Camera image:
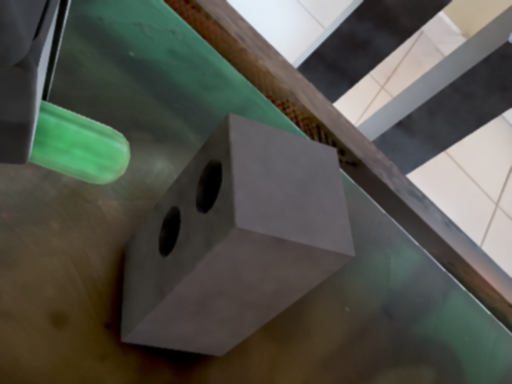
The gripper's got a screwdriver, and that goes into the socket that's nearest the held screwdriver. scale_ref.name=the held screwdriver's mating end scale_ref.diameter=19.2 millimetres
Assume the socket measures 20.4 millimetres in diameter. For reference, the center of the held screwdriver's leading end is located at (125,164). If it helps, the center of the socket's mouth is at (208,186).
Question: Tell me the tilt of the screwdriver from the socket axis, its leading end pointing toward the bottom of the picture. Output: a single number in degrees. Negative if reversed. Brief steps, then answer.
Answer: Leading end at (125,164)
20 mm back along its center line: (68,142)
If it were straight, that would be at (66,147)
The difference has a component of 5.4 px toward the top of the picture
At about 3.13 px/mm, that's 5.4 / 3.13 = 1.7 mm
Its rear end leans asin(1.7 / 20) = 5° that way, so its leading end points toward the bottom of the picture
=> 5

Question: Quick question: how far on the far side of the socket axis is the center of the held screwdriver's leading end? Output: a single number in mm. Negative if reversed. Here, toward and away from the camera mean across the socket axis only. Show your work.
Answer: Leading end at (125,164), socket at (208,186)
Gap along the axis ≈ 30.5 mm
Pushed straight in, it lands at (207,186)
Its miss has a component of 0.8 px further from the camera
Scale that way ≈ 1.09 px/mm
Offset = 0.8 / 1.09 = 0.7 mm
=> 0.7

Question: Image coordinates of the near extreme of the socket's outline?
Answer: (219,189)

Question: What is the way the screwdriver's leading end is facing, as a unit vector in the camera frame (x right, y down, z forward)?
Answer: [0.83, 0.32, 0.45]
